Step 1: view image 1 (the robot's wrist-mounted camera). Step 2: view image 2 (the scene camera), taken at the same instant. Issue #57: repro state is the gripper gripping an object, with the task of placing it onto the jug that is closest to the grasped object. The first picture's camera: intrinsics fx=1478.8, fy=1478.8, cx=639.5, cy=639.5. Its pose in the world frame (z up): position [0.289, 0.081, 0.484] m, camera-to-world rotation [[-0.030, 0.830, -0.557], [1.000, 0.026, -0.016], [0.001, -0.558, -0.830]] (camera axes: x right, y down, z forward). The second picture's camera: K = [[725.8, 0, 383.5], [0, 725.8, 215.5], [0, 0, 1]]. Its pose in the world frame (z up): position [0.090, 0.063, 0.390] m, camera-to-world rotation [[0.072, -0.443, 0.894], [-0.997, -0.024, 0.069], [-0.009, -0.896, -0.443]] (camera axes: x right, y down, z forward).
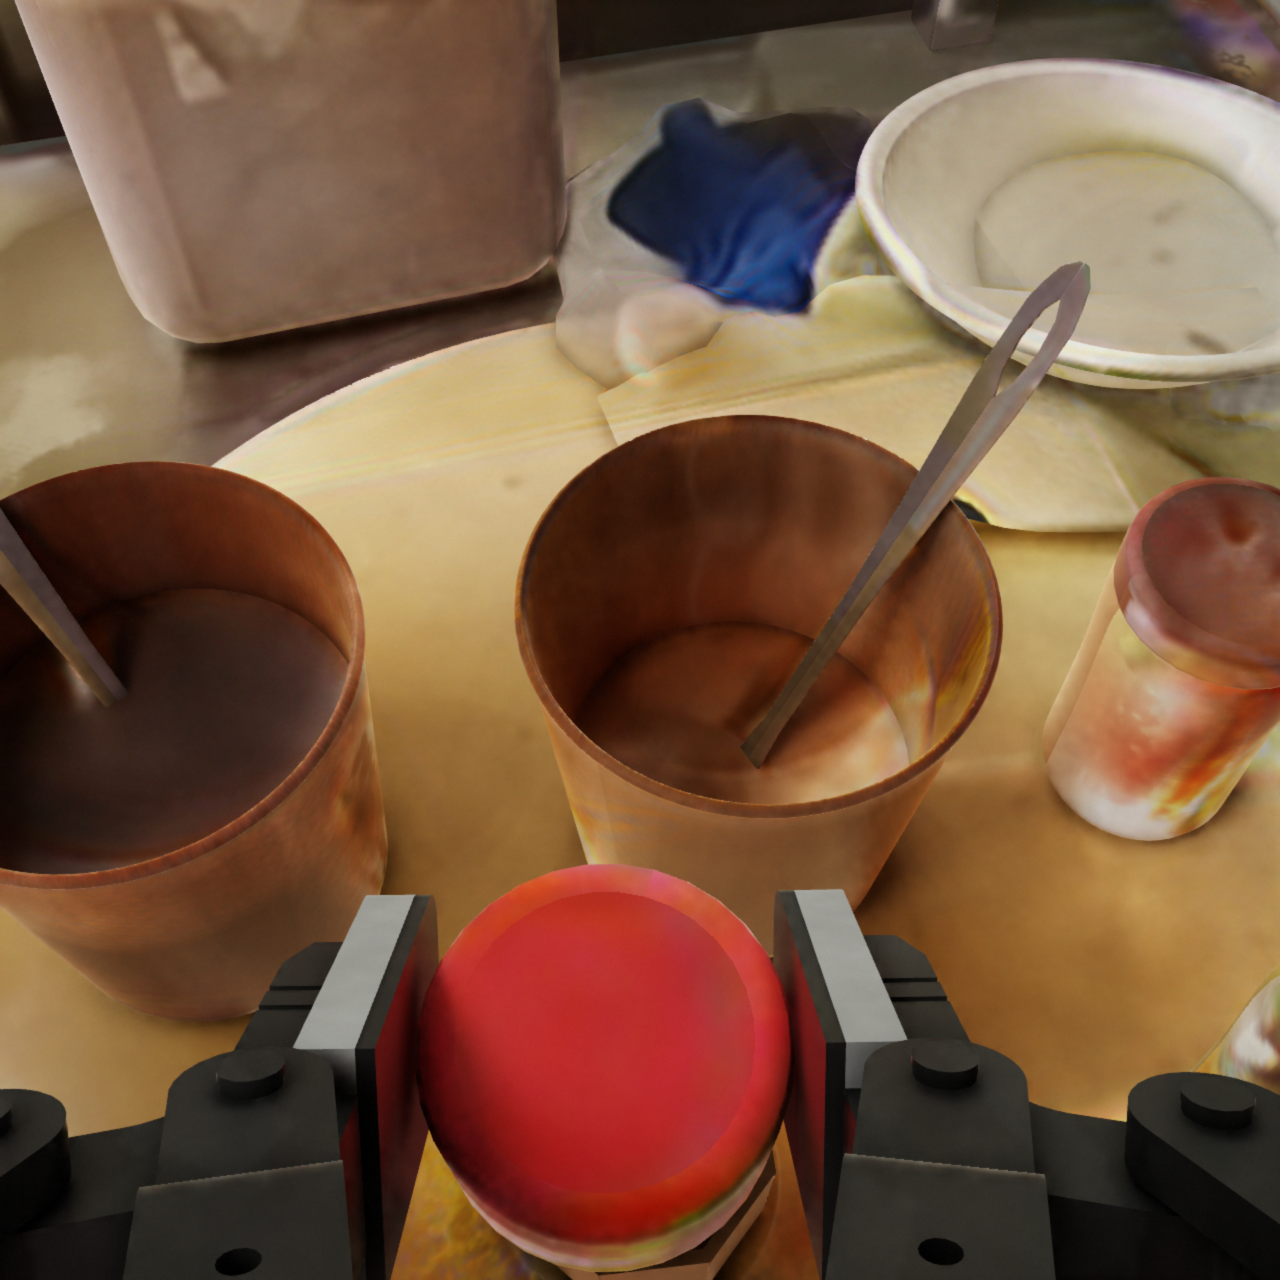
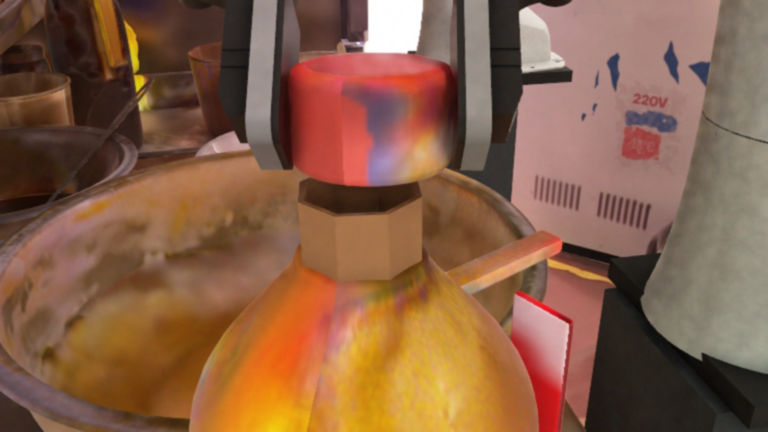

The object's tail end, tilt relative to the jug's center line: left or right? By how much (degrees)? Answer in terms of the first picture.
0°
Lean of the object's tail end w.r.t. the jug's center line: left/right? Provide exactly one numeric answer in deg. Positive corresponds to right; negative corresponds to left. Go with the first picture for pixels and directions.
0
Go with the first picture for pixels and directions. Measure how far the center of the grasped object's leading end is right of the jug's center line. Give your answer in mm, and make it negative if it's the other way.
-3.3
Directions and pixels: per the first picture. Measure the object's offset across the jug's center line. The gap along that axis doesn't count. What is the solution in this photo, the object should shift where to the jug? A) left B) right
B
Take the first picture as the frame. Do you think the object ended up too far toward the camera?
No
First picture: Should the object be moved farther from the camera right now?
No
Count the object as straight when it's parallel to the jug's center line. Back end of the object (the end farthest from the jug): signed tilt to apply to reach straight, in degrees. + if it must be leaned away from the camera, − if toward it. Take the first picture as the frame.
4°
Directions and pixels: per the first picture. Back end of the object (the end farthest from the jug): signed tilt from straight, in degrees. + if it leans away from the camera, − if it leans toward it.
-4°
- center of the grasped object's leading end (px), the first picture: (608, 1089)
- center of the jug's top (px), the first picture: (640, 1132)
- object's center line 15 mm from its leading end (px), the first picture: (606, 1053)
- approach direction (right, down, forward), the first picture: [0.00, 0.56, 0.83]
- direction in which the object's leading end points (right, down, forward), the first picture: [-0.01, 0.50, 0.87]
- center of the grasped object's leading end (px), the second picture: (372, 161)
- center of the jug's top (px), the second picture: (358, 188)
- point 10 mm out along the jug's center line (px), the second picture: (357, 148)
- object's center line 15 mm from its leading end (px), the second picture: (371, 95)
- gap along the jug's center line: 7.7 mm
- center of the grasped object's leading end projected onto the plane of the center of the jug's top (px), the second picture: (372, 192)
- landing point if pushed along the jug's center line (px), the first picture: (609, 1111)
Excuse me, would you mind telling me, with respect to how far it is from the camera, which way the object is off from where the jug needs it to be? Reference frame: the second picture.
Too near the camera
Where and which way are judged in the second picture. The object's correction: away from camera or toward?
Away from the camera.
